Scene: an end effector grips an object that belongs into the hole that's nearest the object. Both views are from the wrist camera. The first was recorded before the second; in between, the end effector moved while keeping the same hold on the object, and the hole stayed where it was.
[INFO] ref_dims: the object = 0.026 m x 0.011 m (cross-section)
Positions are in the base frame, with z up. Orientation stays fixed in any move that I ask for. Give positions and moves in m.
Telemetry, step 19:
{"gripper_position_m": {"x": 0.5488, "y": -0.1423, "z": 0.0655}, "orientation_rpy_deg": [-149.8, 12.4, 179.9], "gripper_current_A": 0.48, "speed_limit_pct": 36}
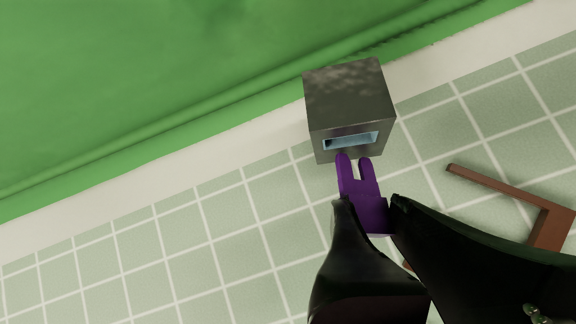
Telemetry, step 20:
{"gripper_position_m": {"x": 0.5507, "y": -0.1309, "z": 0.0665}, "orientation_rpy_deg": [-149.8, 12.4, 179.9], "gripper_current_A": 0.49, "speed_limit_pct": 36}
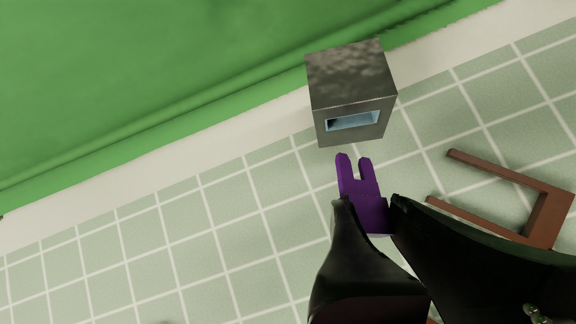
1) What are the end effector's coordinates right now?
{"x": 0.5507, "y": -0.1309, "z": 0.0665}
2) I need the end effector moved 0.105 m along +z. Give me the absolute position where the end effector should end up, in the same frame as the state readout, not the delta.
{"x": 0.5507, "y": -0.1309, "z": 0.1715}
